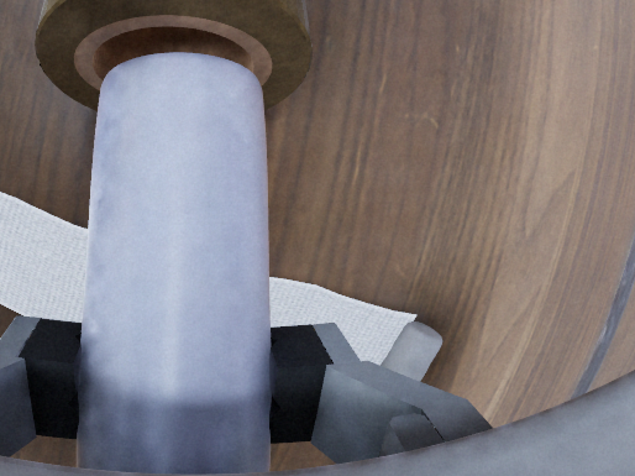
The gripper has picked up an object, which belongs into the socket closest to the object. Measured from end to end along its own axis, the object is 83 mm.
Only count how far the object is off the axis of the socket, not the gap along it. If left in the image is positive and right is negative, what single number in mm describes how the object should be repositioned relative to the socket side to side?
+2.2 mm
